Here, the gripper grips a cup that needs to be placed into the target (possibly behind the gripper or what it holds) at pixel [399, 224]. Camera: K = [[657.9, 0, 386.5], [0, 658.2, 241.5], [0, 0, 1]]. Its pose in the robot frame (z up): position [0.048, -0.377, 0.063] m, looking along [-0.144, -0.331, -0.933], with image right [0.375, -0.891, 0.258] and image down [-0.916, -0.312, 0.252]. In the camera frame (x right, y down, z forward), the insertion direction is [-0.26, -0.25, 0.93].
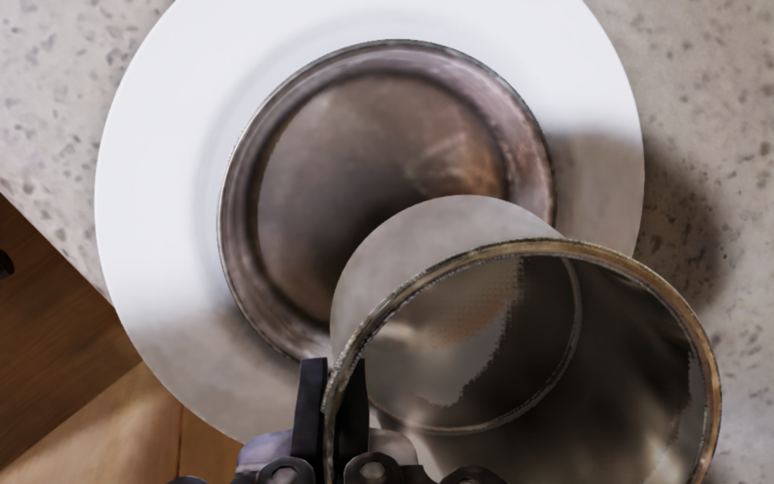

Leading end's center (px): (458,319)
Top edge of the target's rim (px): (400,46)
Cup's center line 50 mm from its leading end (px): (494,384)
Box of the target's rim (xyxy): [223, 47, 552, 379]
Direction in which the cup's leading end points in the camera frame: [-0.10, -0.25, 0.96]
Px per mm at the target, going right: 2.6
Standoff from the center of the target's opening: 25.2 mm
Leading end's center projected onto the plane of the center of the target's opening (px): (435,296)
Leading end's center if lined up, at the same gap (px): (419,240)
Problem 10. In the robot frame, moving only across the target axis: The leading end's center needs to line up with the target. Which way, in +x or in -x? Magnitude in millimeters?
+x, 22.1 mm
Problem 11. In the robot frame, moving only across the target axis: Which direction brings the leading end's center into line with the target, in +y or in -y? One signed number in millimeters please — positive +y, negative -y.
+25.7
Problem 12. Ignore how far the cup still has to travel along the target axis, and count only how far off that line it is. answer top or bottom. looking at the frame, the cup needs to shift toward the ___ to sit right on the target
top
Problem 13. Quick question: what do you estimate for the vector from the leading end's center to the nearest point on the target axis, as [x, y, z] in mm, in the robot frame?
[22.1, 25.7, 0.0]
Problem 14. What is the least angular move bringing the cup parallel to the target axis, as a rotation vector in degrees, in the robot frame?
[8, 3, 0]
